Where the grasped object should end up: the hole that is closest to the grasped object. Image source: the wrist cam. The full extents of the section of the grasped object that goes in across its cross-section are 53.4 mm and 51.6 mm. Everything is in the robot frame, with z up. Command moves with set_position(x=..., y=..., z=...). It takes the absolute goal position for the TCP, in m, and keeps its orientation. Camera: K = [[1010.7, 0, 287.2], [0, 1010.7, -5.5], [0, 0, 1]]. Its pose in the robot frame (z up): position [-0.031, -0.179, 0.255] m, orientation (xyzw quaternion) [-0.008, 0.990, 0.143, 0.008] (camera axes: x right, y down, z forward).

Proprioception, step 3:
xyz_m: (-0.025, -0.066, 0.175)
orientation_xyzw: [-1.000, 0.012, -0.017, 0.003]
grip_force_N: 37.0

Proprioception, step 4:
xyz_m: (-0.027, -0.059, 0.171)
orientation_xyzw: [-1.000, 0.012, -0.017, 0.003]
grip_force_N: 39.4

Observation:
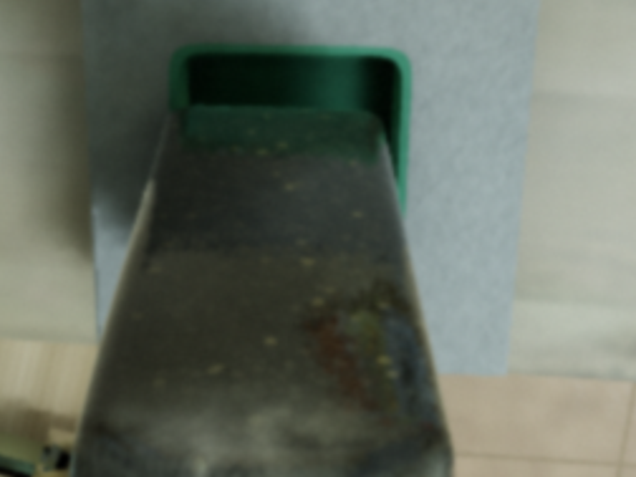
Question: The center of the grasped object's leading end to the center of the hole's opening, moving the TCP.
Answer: set_position(x=-0.031, y=-0.071, z=0.170)
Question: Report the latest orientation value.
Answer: [-1.000, 0.012, -0.017, 0.003]
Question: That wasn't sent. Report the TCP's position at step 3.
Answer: (-0.025, -0.066, 0.175)
